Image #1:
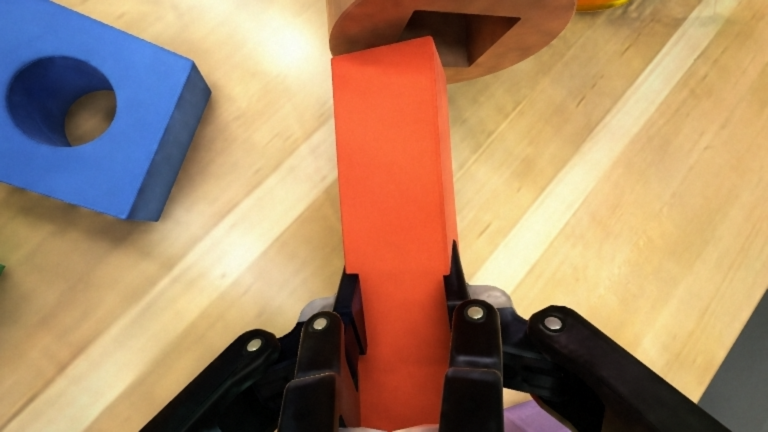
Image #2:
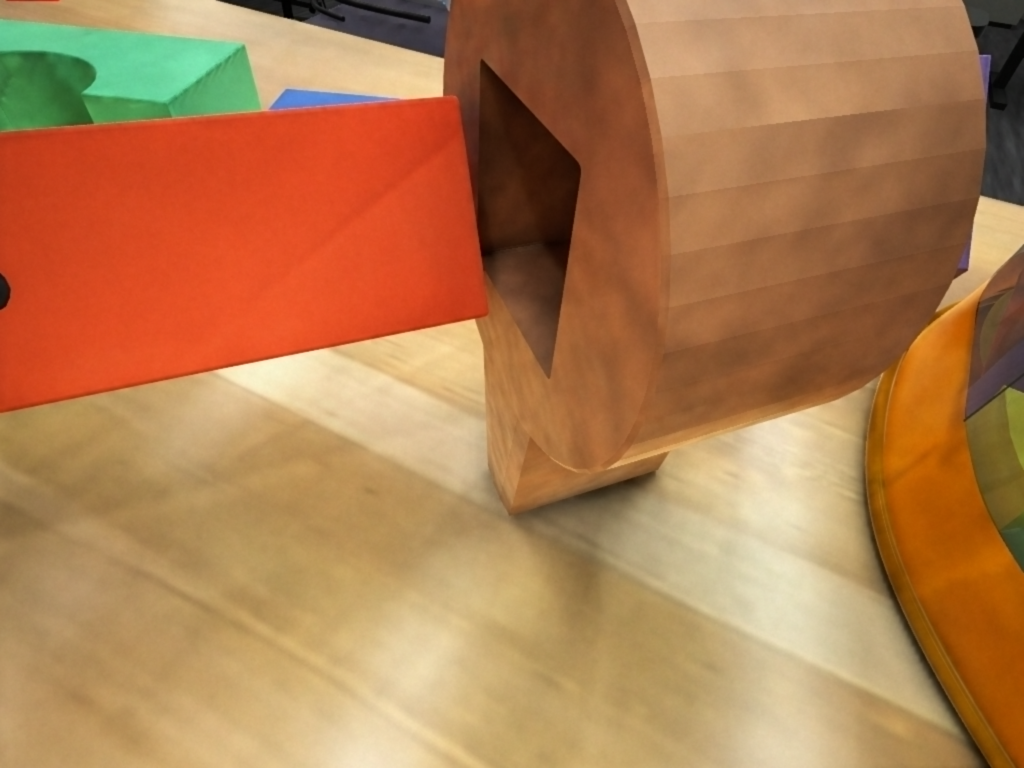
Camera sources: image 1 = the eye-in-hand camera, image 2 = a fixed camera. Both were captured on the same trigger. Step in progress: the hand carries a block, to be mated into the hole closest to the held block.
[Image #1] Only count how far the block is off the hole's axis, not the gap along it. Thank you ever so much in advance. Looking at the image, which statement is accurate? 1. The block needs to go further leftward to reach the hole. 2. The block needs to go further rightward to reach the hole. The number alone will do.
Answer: 2

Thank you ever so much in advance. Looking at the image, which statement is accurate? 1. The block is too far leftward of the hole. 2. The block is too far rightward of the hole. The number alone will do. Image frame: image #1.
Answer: 1

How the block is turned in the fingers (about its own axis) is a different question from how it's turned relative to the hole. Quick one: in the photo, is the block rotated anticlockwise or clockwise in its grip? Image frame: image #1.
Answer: It's rotated anticlockwise in its grip.

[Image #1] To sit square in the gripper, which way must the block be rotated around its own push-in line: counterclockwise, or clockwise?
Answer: It must be rotated clockwise, by 8 degrees.

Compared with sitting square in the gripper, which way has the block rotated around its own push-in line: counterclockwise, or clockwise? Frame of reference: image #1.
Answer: It has rotated counterclockwise, by 8 degrees.

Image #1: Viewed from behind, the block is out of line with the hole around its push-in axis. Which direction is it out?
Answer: Counterclockwise
